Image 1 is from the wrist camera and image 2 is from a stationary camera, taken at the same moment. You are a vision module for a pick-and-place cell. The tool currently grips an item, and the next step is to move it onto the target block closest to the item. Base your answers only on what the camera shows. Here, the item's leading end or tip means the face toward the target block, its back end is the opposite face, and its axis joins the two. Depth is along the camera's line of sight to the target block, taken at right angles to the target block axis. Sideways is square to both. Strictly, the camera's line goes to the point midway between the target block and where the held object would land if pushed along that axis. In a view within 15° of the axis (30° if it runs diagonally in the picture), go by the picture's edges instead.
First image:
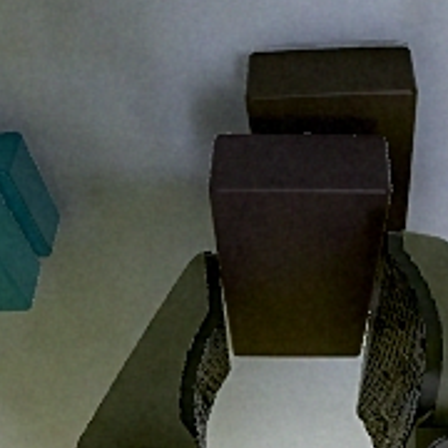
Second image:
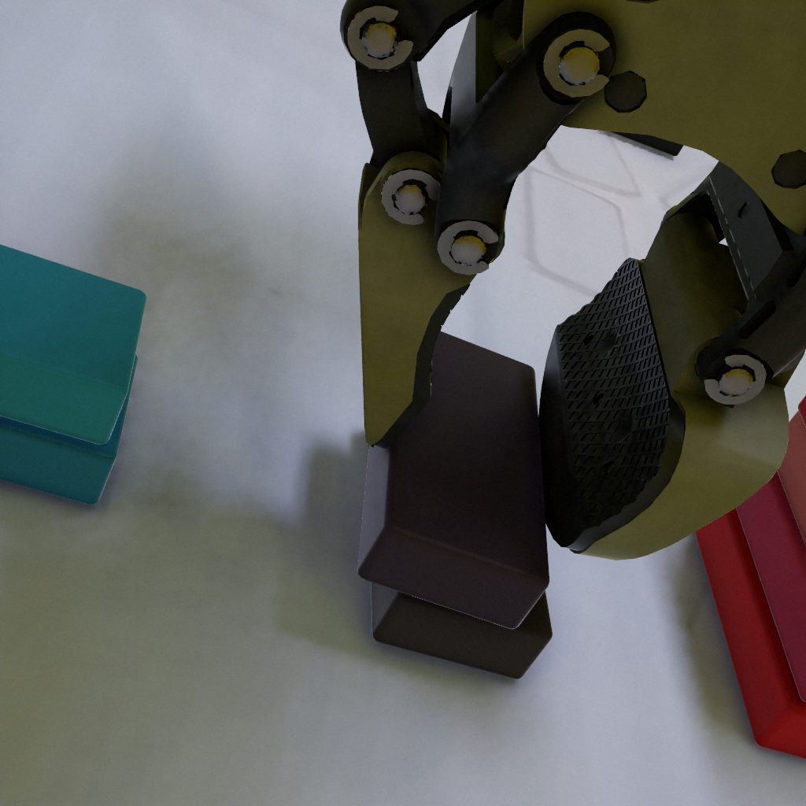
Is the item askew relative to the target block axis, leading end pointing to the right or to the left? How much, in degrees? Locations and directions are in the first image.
0°
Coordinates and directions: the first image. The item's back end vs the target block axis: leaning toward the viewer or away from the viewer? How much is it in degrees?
Away, 1°
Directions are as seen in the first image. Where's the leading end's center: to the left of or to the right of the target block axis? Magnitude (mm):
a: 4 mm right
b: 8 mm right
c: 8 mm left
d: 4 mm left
c
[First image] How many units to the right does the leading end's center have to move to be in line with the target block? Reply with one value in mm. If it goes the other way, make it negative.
8
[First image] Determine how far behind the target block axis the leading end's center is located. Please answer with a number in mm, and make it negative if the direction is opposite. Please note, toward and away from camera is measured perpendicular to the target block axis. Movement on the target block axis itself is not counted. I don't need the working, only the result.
4
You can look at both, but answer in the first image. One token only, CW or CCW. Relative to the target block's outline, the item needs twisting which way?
CCW
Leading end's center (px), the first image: (298, 235)
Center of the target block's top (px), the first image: (335, 205)
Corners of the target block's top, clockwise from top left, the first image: (241, 95), (420, 88), (402, 285), (273, 290)
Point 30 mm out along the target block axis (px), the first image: (340, 338)
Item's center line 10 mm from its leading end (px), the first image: (298, 277)
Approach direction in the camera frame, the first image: [0.00, -0.85, 0.53]
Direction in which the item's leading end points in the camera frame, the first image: [0.00, -0.86, 0.51]
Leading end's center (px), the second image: (439, 486)
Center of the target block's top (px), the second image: (466, 497)
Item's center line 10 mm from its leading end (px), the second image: (463, 448)
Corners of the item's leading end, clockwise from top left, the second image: (375, 361), (507, 411), (516, 634), (354, 580)
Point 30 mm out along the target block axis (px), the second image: (540, 380)
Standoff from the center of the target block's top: 4 mm
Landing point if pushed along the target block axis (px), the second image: (430, 501)
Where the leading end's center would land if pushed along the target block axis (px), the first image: (298, 219)
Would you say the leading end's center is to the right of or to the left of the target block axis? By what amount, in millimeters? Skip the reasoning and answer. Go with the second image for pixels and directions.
Left, 5 mm
